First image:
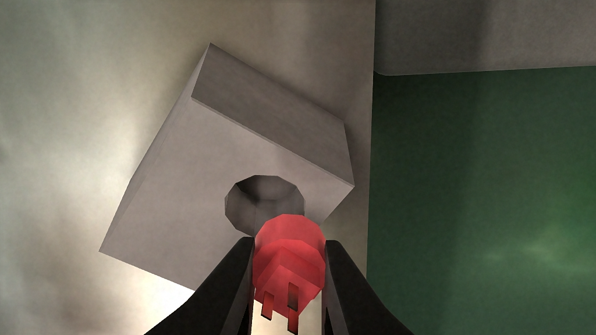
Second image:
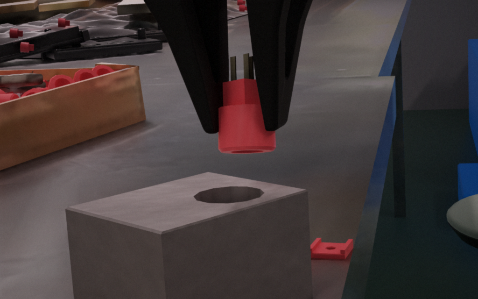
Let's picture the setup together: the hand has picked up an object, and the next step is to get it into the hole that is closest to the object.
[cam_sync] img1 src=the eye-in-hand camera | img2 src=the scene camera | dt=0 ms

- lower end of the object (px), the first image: (290, 244)
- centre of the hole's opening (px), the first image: (265, 208)
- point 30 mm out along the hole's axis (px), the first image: (259, 295)
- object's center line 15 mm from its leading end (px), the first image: (288, 277)
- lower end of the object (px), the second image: (247, 151)
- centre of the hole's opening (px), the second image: (228, 194)
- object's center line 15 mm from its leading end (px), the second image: (245, 102)
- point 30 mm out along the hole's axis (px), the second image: (222, 98)
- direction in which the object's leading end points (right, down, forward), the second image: [0.03, 1.00, -0.08]
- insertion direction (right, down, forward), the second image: [0.06, 0.98, 0.19]
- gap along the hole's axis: 14 mm
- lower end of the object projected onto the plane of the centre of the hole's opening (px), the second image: (249, 195)
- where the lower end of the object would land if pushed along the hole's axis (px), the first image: (290, 209)
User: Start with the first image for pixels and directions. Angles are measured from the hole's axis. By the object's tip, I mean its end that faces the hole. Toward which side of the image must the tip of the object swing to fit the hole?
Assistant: Left
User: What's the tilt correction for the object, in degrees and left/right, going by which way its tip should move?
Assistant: 3° left
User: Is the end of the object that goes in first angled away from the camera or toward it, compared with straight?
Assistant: away
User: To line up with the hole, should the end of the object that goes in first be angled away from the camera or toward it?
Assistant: toward
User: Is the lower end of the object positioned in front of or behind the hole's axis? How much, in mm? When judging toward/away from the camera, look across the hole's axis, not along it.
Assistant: 0 mm
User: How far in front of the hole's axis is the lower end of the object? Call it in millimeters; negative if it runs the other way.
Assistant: 0
